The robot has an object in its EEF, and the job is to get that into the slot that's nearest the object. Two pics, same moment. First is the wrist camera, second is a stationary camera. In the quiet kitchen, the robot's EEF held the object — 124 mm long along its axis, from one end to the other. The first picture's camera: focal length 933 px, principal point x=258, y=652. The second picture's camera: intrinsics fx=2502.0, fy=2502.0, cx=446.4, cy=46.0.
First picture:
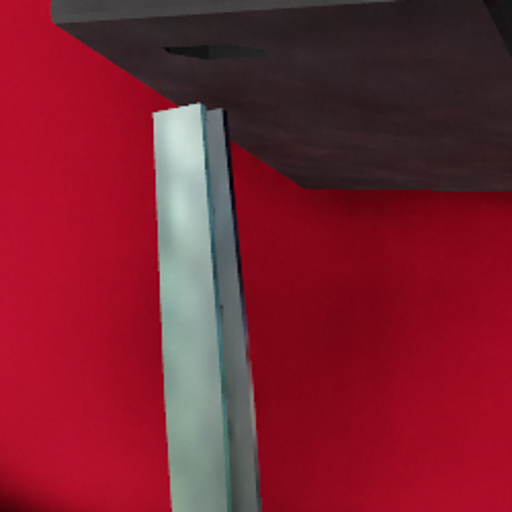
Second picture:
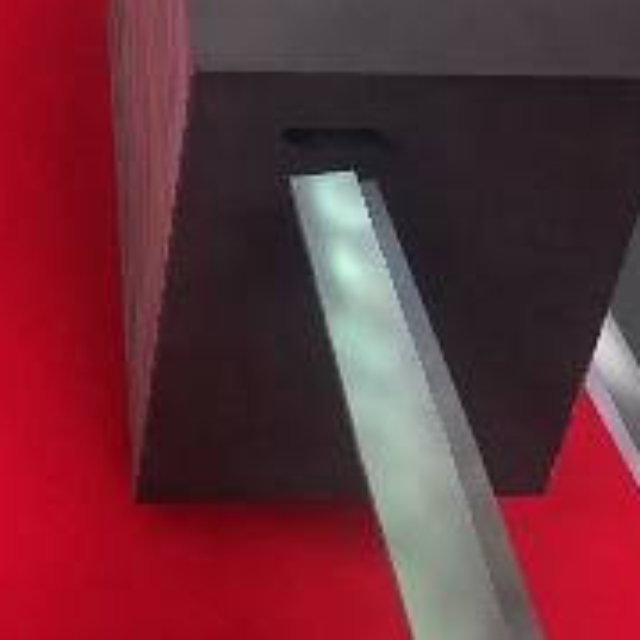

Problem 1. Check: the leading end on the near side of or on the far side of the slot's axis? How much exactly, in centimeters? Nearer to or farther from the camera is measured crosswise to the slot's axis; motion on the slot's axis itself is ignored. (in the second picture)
0.17 cm to the near side
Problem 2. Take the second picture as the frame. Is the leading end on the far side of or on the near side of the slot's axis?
Near side
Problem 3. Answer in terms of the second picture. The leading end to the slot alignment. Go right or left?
Right
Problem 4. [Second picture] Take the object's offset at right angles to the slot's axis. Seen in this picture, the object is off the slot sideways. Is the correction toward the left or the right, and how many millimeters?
Toward the right, 1.5 mm
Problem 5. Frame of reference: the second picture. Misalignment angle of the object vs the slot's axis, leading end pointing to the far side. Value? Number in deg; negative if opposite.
-5
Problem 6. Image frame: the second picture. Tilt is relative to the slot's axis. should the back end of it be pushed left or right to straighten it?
left
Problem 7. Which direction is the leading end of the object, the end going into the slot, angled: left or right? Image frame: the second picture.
left
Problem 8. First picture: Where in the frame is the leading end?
x=189, y=108
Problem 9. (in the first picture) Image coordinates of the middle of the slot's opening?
x=218, y=52
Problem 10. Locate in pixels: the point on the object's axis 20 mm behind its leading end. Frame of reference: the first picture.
x=204, y=335
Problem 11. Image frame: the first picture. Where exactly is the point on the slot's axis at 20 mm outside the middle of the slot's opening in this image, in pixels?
x=198, y=283
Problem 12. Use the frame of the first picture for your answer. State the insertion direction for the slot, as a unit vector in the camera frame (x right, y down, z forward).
[0.11, -0.96, -0.26]
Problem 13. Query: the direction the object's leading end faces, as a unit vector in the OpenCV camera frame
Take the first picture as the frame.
[-0.06, -0.97, -0.24]
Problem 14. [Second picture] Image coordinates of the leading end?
x=331, y=179
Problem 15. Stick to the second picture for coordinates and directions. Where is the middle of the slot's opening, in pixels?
x=345, y=142
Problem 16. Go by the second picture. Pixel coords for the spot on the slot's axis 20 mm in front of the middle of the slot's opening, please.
x=374, y=346
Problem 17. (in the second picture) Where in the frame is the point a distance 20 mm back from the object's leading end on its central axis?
x=400, y=397
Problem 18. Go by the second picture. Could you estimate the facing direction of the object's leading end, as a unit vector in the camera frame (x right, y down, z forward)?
[-0.28, -0.75, 0.60]
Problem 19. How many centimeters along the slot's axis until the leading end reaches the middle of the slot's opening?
0.50 cm
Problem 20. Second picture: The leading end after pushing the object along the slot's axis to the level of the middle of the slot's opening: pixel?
x=324, y=131
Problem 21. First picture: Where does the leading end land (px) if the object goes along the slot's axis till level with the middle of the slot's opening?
x=194, y=47
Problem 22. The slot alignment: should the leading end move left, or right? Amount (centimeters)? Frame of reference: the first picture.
0.22 cm right
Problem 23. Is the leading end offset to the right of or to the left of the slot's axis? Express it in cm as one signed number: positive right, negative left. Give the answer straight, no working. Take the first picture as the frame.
-0.22
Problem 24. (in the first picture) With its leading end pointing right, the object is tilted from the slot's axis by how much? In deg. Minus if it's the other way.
-9
